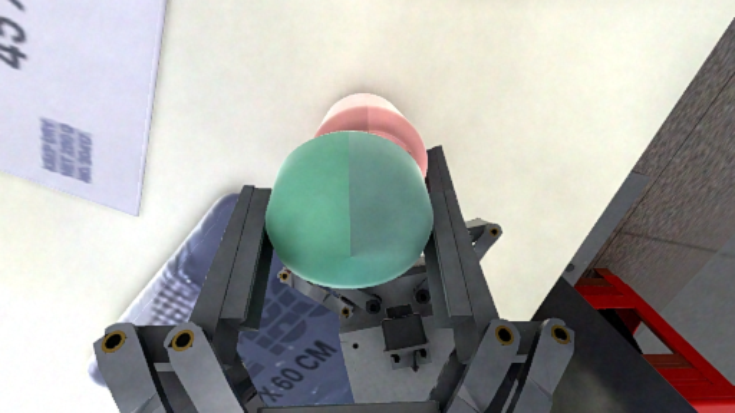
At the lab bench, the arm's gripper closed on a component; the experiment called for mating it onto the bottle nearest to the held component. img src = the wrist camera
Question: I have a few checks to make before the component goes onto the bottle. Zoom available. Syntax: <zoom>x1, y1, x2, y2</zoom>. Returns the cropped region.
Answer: <zoom>230, 60, 460, 290</zoom>
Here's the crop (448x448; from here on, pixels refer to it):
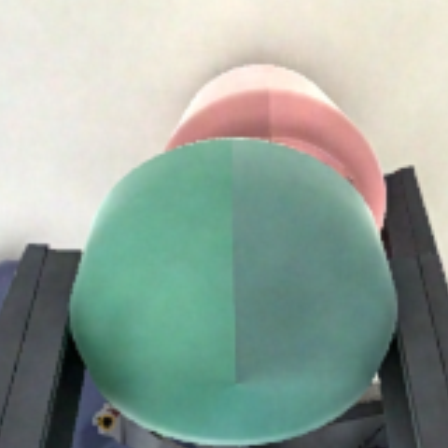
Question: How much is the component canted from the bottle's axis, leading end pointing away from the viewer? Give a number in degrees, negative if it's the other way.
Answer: -12
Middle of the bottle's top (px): x=272, y=238
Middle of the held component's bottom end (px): x=235, y=263
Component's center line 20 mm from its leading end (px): x=236, y=314
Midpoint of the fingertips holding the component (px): x=236, y=249
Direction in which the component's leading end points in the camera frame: [-0.05, -0.62, 0.78]
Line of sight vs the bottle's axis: 21 degrees
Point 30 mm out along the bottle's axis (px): x=278, y=283
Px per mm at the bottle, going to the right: 3.4
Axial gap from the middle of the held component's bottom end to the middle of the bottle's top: 18 mm
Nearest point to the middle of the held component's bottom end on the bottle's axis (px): x=275, y=263
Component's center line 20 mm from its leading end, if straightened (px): x=234, y=299
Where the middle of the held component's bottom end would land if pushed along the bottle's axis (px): x=236, y=238
